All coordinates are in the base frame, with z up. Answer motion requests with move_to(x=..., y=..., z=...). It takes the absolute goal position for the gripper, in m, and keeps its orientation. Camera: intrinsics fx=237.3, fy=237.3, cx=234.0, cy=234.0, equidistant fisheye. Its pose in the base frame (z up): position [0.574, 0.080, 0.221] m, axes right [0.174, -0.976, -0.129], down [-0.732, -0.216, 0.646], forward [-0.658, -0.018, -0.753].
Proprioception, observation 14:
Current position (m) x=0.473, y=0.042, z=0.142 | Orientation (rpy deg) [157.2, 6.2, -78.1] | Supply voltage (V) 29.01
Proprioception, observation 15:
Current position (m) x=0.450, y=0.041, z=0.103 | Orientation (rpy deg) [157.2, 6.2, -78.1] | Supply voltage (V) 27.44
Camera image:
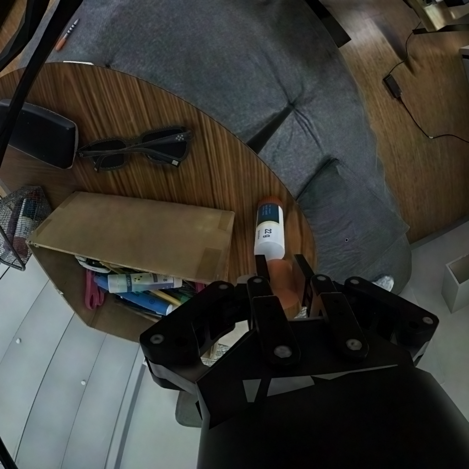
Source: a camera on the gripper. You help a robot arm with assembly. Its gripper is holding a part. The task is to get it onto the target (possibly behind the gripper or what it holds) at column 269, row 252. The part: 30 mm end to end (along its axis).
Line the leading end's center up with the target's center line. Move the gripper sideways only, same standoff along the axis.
move_to(x=0.448, y=0.046, z=0.103)
